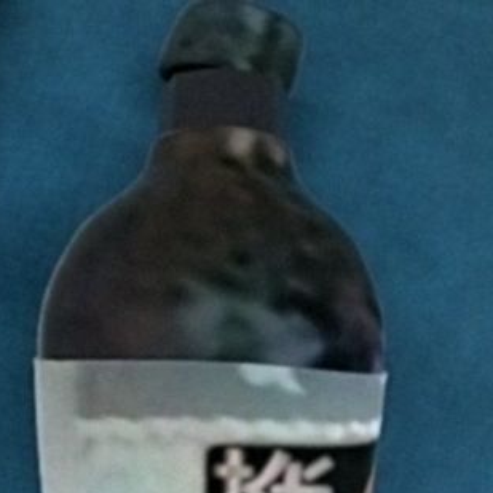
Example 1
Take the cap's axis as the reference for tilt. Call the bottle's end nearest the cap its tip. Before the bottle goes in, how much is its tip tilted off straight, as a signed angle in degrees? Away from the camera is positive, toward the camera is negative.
+4°
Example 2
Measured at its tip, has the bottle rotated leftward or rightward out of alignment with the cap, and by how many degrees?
Leftward, 13°
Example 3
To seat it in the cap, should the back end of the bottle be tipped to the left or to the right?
left
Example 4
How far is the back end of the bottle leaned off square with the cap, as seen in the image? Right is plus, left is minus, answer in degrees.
13°
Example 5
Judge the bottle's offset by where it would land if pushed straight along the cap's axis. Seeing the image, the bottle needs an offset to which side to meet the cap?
The left
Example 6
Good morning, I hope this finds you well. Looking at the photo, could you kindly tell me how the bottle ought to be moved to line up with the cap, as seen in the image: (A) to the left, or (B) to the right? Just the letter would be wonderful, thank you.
A
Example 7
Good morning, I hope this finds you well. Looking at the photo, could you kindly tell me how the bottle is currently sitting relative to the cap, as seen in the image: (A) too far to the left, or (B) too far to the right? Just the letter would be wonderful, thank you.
B
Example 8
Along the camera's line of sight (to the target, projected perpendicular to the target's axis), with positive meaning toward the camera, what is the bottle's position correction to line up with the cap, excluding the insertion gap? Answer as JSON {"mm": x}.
{"mm": -14}
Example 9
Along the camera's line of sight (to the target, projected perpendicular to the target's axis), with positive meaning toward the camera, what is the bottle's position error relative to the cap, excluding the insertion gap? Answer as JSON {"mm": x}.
{"mm": 14}
